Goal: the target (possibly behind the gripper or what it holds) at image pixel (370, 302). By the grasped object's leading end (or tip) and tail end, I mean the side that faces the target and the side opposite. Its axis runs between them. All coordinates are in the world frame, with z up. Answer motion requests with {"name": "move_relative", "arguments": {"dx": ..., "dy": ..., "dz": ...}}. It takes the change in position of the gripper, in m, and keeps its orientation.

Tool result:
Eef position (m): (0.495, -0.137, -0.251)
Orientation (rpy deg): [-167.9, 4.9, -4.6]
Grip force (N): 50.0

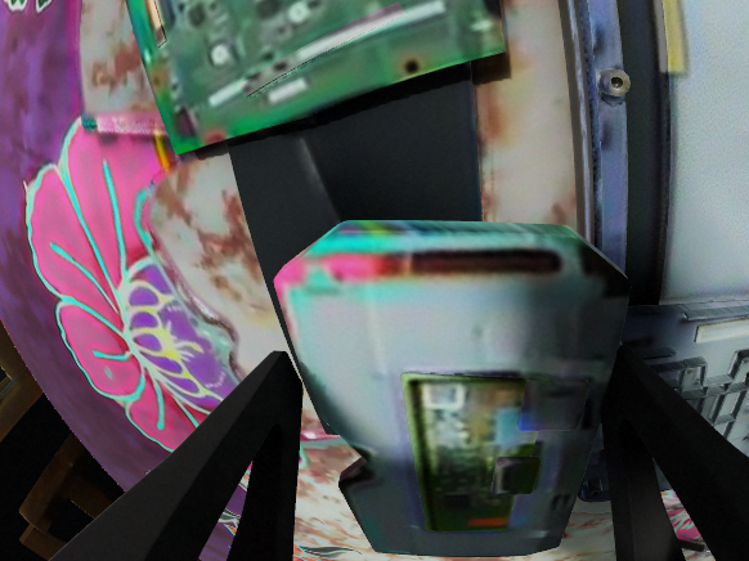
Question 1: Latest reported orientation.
[-167.9, 4.9, -4.6]

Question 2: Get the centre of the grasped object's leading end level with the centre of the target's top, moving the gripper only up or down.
{"name": "move_relative", "arguments": {"dx": 0.000, "dy": 0.000, "dz": -0.032}}

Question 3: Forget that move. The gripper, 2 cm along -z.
{"name": "move_relative", "arguments": {"dx": 0.000, "dy": 0.000, "dz": -0.020}}
